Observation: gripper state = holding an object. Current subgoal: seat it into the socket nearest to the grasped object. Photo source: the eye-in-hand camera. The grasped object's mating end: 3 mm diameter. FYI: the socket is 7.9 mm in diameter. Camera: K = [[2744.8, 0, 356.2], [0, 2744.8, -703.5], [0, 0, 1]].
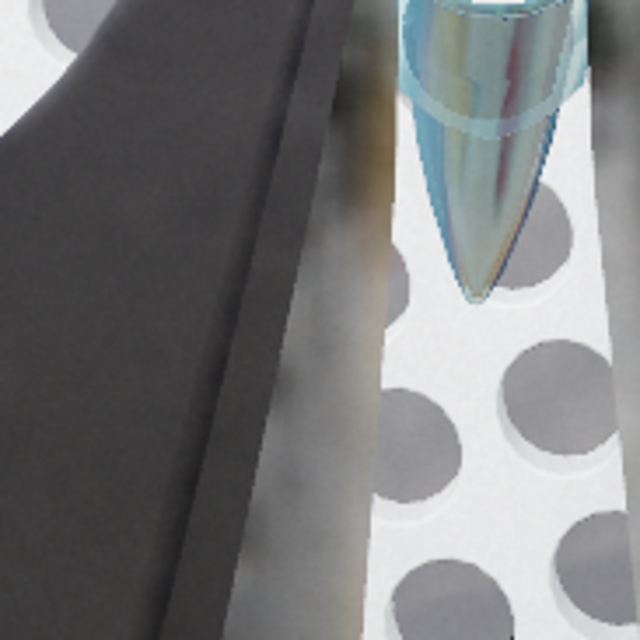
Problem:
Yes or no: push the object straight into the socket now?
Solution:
No. Tilt the object's back end 5° left and 25° down in the image, pivoting on its leading end. Then push it straight in.
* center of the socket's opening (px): (509, 239)
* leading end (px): (476, 292)
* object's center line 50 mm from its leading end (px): (487, 46)
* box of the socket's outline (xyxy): [446, 173, 572, 304]
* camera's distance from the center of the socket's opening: 17.9 cm
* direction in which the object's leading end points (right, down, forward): [0.03, 0.52, 0.85]
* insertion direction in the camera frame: [0.12, 0.10, 0.99]
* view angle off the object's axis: 11°
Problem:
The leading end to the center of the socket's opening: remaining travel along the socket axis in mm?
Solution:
Unclear when looking along the axis: roughly 3 to 22 mm. A side view would help.
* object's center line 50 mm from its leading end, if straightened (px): (377, 607)
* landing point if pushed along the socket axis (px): (488, 253)
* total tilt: 26°
